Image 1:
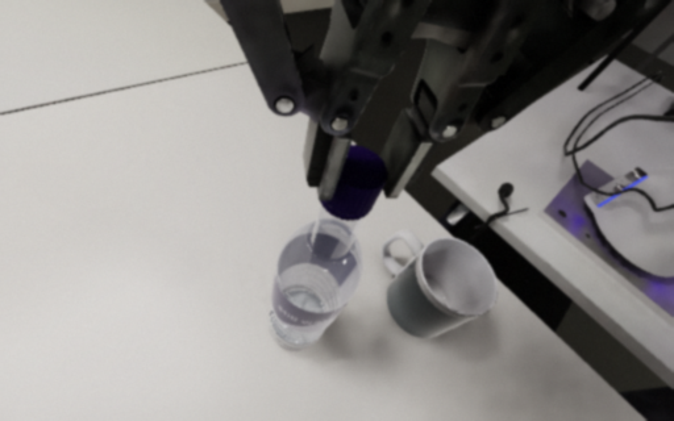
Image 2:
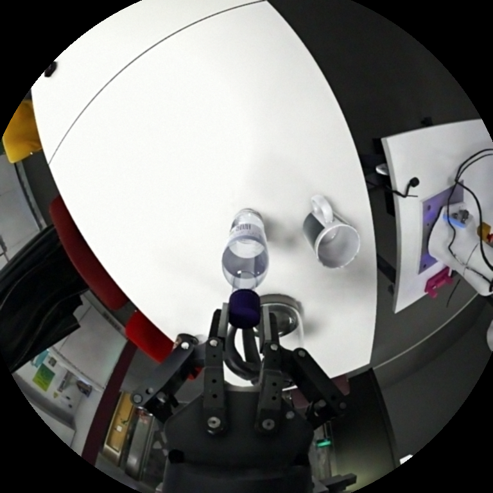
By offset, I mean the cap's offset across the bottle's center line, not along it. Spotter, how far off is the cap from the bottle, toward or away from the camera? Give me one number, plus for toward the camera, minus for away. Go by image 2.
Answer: +5.6 mm

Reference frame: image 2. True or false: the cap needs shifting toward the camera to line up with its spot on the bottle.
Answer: False

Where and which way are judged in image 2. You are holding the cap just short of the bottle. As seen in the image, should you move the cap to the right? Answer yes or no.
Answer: No
